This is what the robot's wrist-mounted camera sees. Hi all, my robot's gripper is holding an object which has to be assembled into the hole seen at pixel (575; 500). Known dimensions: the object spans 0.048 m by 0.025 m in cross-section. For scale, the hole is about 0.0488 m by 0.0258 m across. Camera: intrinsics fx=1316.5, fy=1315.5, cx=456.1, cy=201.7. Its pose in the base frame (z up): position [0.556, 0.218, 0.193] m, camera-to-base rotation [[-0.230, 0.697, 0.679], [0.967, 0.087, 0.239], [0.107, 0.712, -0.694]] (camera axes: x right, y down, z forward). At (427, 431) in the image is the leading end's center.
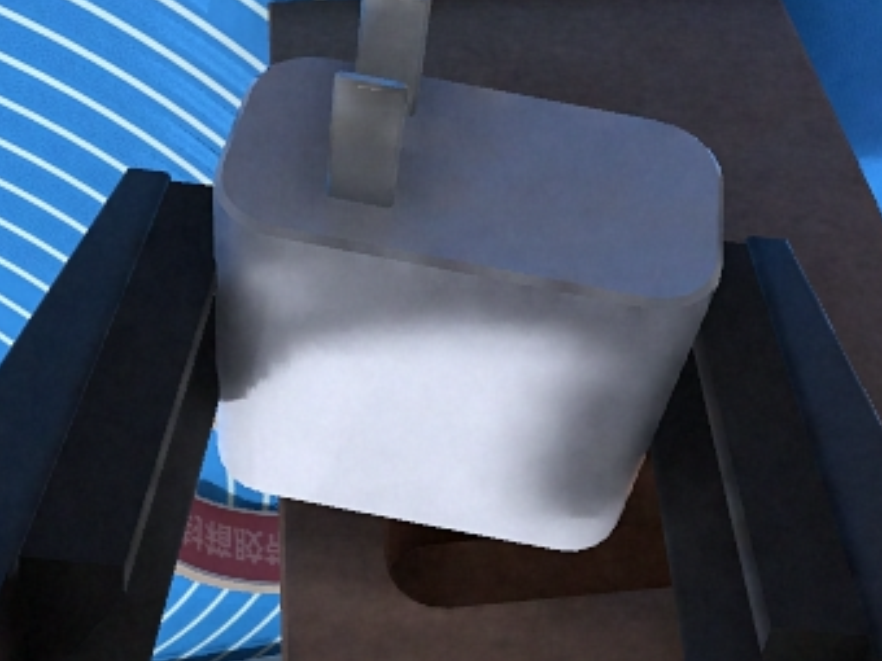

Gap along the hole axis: 11.0 mm

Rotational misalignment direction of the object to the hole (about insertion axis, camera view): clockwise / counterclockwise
clockwise

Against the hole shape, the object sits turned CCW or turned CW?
CW

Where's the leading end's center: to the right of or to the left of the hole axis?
Left

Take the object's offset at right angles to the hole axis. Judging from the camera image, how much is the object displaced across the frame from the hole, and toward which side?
18.8 mm toward the left

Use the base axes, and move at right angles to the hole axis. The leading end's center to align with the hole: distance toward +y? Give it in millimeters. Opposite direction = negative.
17.9

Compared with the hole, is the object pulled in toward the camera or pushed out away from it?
Pushed out

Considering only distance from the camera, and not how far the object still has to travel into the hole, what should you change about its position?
Move it closer to the camera
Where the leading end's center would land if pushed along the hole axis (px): (427, 481)
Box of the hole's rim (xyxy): [374, 400, 794, 614]

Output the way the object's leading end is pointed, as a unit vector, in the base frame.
[0.99, 0.11, -0.03]

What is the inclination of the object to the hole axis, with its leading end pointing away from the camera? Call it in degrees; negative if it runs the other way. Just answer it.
1
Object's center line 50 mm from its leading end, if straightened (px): (428, 122)
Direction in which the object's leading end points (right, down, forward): [-0.12, 0.68, 0.72]
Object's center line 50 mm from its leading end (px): (484, 133)

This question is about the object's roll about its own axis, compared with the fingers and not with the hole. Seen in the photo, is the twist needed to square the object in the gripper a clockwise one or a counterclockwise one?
It's a counterclockwise twist.

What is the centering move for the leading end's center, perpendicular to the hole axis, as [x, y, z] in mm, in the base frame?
[-3.9, 17.9, 4.5]
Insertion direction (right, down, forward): [-0.02, 0.70, 0.71]

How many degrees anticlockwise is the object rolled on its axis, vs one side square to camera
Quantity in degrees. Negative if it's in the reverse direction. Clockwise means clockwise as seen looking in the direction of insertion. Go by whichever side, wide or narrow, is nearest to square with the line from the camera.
0
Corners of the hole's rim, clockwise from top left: (374, 430), (738, 400), (794, 575), (389, 614)

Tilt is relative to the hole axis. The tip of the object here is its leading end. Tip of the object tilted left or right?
Left

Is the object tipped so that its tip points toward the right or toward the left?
Its tip points toward the left.
